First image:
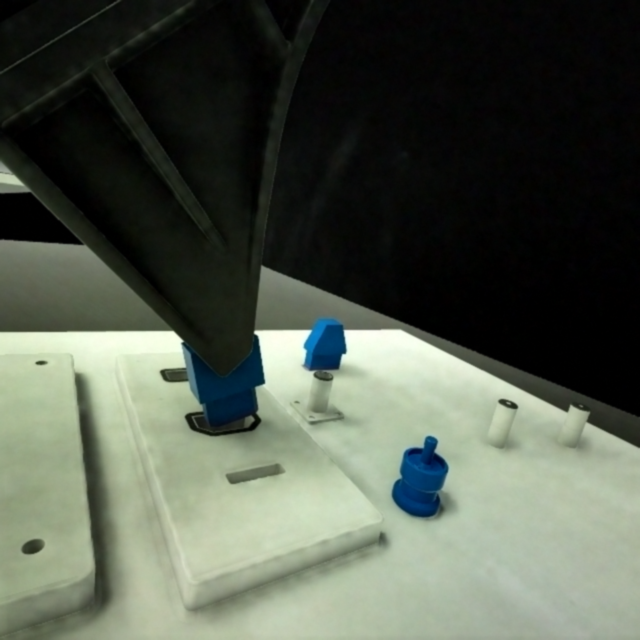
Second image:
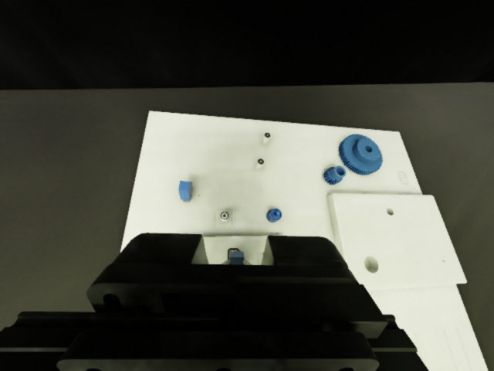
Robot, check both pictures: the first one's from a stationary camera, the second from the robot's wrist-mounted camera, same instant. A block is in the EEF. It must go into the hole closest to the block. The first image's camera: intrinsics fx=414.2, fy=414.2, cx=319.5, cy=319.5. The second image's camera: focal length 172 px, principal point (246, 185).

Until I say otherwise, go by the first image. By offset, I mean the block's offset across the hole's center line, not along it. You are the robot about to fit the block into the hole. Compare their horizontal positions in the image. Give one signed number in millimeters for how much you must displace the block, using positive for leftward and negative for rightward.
+2.2 mm

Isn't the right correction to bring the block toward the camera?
No

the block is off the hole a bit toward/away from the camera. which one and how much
toward, 1.1 mm

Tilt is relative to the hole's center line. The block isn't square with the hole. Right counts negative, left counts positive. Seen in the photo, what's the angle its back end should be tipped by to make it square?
-15.5°

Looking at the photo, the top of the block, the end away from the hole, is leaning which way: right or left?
left

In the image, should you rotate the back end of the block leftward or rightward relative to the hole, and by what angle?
Rightward, 15.5°
